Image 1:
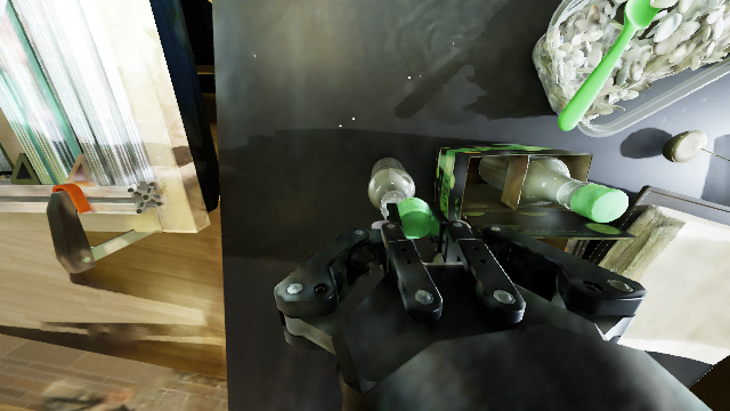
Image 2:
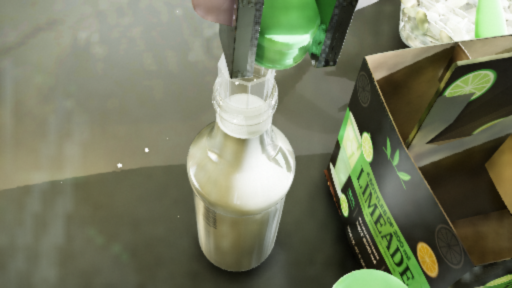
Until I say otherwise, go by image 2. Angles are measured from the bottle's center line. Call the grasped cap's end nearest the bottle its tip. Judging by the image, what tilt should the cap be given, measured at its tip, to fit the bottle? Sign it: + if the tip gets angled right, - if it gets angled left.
6°

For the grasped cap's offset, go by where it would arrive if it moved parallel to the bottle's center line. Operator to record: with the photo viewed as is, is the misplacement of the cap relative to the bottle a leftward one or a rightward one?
Rightward

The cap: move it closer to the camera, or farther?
Closer

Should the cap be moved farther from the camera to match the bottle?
No

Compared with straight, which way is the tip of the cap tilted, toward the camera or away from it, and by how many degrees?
Away from the camera, 12°

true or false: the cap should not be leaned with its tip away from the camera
true
